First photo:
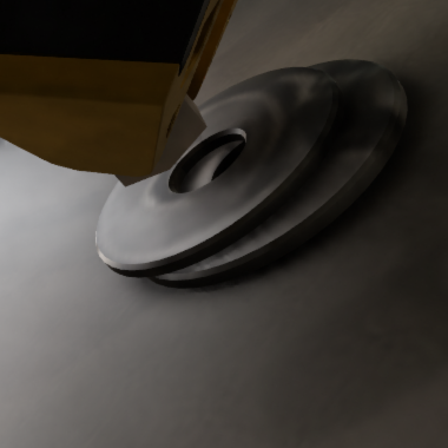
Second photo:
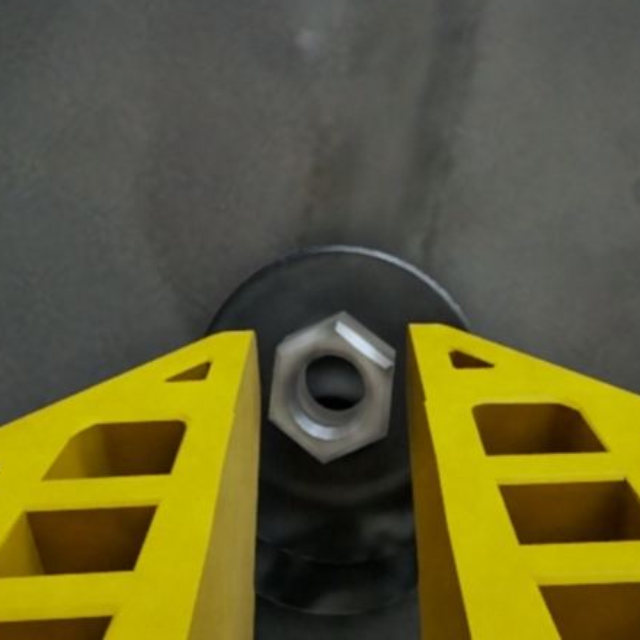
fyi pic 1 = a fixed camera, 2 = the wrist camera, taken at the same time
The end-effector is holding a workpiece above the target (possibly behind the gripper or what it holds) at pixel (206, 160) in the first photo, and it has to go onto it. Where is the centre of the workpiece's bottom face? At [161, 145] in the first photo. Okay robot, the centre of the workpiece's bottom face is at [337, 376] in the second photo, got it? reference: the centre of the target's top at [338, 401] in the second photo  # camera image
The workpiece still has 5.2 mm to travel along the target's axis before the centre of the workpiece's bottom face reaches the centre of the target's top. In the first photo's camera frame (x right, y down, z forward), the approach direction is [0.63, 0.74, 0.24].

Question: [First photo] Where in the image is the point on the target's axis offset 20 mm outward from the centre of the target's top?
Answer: [126, 61]
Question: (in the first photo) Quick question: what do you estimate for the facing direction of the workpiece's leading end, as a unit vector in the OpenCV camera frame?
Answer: [0.64, 0.72, 0.26]
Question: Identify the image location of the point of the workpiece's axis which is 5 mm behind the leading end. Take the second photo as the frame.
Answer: [332, 387]
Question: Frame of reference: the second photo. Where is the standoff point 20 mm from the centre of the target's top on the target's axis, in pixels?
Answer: [322, 455]
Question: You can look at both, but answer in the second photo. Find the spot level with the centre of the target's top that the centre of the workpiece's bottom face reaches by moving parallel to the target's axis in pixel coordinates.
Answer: [340, 366]
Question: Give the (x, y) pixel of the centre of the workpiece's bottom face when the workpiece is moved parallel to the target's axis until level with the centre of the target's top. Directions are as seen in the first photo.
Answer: [181, 170]
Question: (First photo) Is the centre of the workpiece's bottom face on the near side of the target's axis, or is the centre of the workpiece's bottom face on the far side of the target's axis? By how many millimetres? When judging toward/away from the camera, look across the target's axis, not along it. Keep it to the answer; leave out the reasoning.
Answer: 2.8 mm to the far side
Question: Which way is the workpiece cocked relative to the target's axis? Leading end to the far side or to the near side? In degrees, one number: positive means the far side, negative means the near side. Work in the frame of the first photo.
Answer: 2
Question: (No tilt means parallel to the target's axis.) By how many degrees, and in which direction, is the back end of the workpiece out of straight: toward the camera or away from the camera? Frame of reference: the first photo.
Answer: 2°, toward the camera
